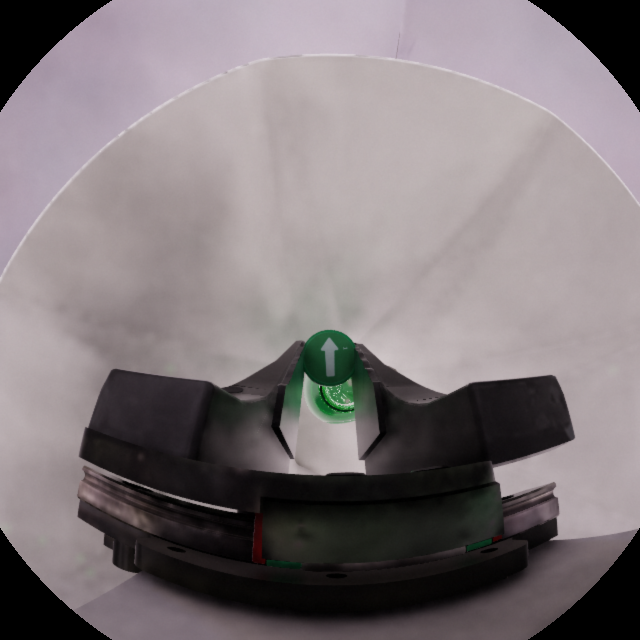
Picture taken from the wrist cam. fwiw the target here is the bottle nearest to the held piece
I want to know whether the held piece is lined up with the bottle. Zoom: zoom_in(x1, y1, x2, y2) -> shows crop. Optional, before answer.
zoom_in(270, 300, 430, 460)
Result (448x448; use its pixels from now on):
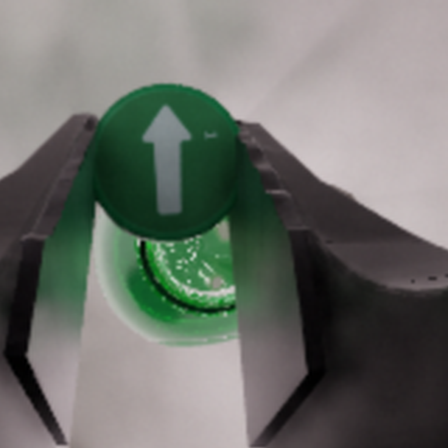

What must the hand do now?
Move the held piece 9.7 mm right and 14.5 mm down in the image. Then slide it straight on.

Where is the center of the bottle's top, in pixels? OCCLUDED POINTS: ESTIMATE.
[215, 241]

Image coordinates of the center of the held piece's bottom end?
[165, 168]

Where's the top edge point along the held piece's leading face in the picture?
[165, 94]

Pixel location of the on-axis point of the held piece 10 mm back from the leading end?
[167, 162]

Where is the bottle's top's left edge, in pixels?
[151, 241]

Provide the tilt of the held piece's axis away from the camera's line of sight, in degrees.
7

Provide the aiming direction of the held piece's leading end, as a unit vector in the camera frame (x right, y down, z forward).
[0.01, 0.26, 0.97]

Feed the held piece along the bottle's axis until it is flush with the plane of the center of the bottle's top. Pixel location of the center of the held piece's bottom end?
[165, 169]

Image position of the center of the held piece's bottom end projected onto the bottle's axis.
[215, 240]
